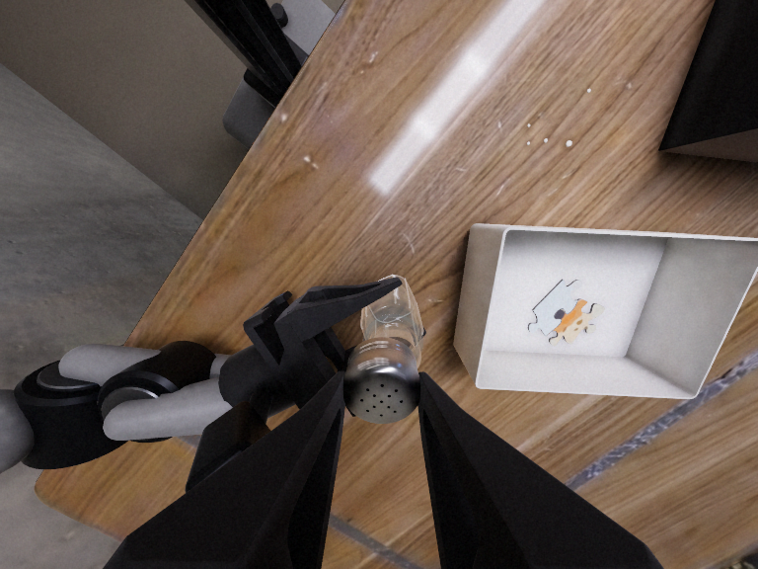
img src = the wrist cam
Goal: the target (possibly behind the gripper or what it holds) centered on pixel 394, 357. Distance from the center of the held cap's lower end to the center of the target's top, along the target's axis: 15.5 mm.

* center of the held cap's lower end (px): [382, 366]
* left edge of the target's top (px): [366, 357]
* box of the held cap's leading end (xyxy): [347, 336, 416, 392]
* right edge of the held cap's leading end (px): [416, 365]
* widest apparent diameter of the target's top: 54 px
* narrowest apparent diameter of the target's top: 47 px
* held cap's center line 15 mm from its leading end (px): [381, 389]
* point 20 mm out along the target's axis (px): [395, 380]
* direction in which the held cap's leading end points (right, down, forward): [0.02, -0.37, 0.93]
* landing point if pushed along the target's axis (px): [382, 349]
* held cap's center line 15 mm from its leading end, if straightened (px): [381, 387]

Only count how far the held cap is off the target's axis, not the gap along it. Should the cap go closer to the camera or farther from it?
Farther

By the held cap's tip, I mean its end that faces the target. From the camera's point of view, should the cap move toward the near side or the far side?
Toward the far side.

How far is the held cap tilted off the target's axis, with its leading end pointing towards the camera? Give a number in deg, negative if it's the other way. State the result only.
6

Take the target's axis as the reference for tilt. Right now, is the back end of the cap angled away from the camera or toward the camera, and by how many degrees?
Away from the camera, 6 degrees

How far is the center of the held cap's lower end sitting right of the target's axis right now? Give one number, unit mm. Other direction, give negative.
-6.4
